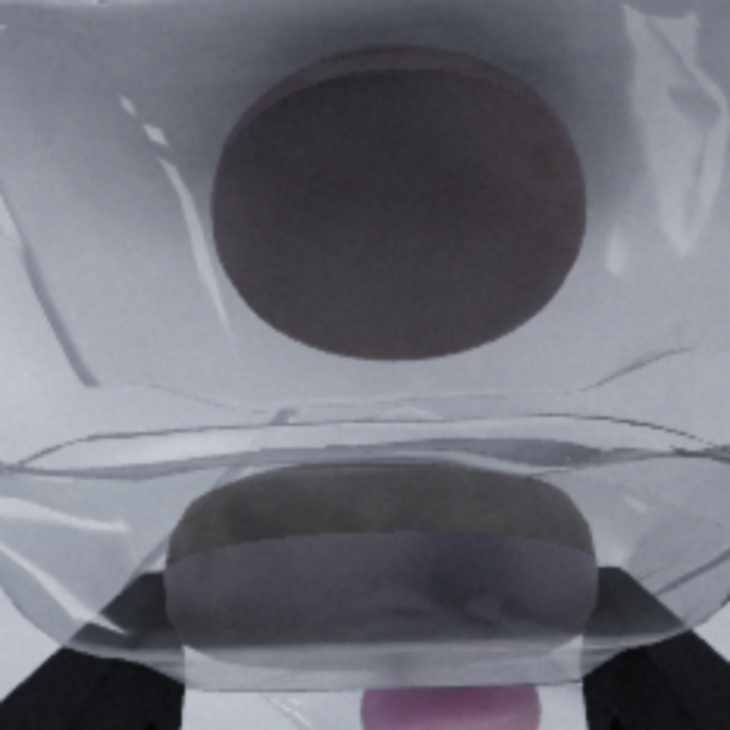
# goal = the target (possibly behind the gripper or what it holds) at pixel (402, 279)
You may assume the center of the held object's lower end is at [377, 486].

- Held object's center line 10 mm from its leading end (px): [380, 585]
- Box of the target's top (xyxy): [123, 80, 658, 419]
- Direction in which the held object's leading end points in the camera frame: [-0.02, -0.95, 0.32]
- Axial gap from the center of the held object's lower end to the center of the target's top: 22 mm
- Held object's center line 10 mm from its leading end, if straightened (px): [379, 577]
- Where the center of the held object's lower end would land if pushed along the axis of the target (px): [373, 314]
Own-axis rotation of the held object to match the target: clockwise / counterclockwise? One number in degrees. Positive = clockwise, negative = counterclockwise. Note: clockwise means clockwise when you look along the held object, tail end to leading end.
-2
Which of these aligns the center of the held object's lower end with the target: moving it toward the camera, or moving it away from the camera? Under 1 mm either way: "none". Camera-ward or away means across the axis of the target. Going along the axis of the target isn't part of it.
Toward
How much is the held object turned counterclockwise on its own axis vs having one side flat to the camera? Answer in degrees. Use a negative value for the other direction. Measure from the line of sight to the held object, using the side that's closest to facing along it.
2
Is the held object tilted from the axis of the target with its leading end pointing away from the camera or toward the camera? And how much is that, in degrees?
16 degrees toward
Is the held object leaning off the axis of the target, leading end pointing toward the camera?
Yes
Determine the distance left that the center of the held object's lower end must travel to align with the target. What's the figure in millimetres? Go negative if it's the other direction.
-3
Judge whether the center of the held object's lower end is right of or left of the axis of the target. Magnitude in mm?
3 mm left
